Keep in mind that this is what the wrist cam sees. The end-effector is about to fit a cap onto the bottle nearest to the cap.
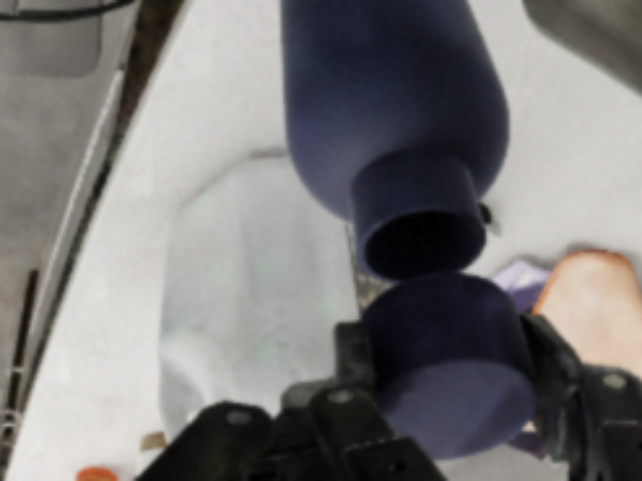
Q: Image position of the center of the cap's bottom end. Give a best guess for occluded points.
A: x=437, y=329

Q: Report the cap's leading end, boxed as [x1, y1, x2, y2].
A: [355, 269, 517, 379]

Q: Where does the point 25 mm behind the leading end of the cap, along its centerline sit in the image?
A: x=451, y=408

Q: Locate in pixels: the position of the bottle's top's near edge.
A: x=413, y=207

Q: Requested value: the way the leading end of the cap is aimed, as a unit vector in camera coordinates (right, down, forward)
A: [-0.02, -0.71, 0.71]

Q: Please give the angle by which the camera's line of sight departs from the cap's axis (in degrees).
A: 49 deg

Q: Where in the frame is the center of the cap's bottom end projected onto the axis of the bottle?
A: x=436, y=326

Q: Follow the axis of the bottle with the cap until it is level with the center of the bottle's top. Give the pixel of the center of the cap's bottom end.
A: x=423, y=252

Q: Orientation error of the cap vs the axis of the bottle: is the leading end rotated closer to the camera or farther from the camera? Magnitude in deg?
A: Farther, 12 deg

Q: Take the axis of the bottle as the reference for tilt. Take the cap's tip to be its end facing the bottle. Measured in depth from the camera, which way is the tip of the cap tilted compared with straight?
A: Away from the camera
